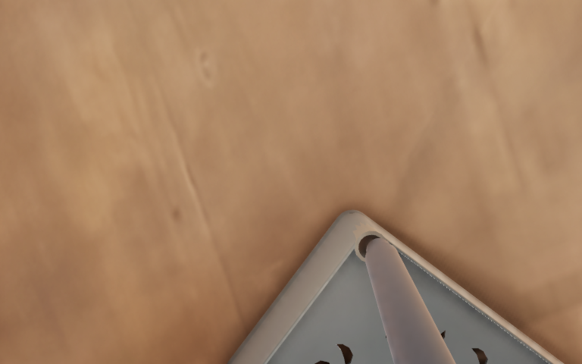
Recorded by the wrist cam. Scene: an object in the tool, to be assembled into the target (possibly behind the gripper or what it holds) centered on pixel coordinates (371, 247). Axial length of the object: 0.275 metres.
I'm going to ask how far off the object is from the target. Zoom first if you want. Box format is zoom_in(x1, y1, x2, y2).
zoom_in(340, 200, 440, 300)
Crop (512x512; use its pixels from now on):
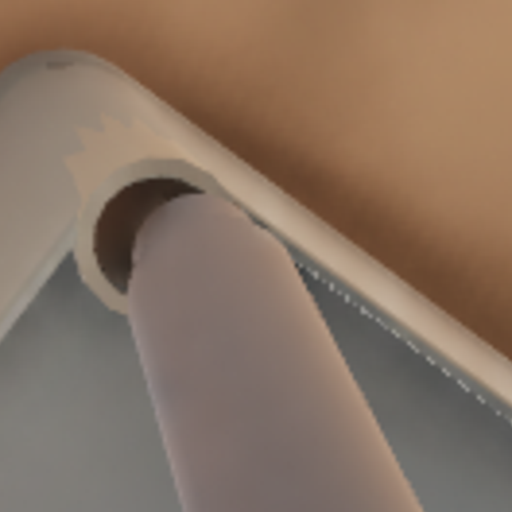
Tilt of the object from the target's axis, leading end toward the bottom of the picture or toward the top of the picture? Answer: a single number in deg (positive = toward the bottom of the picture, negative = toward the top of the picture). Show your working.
Leading end at x=197, y=257
50 mm back along its center line: x=248, y=384
If it were straight, that would be at x=323, y=387
The difference has a component of 2.8 px toward the top of the picture
At about 11.8 px/mm, that's 2.8 / 11.8 = 0.2 mm
Its rear end leans asin(0.2 / 50) = 0° that way
So: 0
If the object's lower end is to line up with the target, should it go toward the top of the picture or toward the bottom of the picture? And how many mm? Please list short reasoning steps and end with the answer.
Leading end at x=197, y=257, target at x=158, y=239
Gap along the axis ≈ 6.4 mm
Pushed straight in, it lands at x=184, y=243
Its miss has a component of 4.1 px toward the bottom of the picture
Scale that way ≈ 9.96 px/mm
Offset = 4.1 / 9.96 = 0.4 mm
So: 0.4 mm up
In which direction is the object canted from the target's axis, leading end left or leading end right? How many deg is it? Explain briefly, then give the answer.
Leading end at x=197, y=257
50 mm back along its center line: x=248, y=384
If it were straight, that would be at x=323, y=387
The difference has a component of 74.3 px left
At about 11.88 px/mm, that's 74.3 / 11.88 = 6.3 mm
Its rear end leans asin(6.3 / 50) = 7° that way, so its leading end points right
So: 7 deg right
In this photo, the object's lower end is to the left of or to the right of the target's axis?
Right
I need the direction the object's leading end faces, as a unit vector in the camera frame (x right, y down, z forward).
[0.04, -0.11, 0.99]
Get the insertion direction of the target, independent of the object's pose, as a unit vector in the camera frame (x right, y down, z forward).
[-0.08, -0.12, 0.99]
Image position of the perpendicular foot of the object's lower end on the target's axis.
x=172, y=253
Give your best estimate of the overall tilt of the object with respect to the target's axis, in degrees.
7
